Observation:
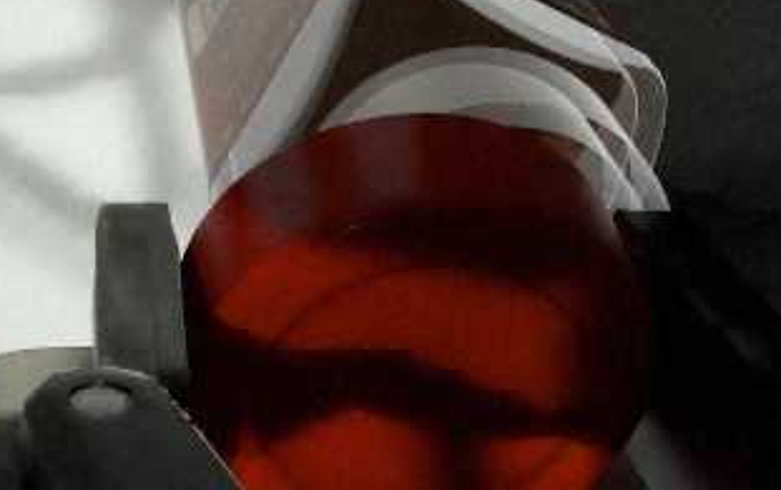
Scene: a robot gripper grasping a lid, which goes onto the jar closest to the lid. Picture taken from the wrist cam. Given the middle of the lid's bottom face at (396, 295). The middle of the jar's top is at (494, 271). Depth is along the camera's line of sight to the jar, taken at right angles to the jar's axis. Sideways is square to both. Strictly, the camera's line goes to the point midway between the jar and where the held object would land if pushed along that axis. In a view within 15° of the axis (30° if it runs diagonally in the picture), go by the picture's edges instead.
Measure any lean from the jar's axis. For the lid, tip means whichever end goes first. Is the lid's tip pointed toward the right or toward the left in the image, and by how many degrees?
Toward the right, 4°
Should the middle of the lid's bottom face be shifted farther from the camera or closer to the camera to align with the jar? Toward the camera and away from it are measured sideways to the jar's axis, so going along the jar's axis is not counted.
Farther
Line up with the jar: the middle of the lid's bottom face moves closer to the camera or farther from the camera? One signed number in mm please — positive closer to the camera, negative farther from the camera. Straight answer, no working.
-6
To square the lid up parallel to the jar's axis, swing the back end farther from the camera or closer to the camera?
Closer
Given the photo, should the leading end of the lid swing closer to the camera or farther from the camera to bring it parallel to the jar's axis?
Farther
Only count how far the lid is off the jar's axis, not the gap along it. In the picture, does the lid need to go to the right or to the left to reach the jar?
It needs to go to the right.
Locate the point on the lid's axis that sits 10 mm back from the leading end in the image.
(414, 366)
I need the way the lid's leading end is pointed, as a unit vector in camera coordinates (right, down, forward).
[-0.03, -0.50, 0.86]
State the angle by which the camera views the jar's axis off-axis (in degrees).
33 degrees
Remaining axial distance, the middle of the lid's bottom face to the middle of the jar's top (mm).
8 mm
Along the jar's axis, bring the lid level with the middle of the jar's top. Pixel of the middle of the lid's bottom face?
(382, 256)
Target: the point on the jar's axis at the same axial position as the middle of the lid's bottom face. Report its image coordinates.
(512, 311)
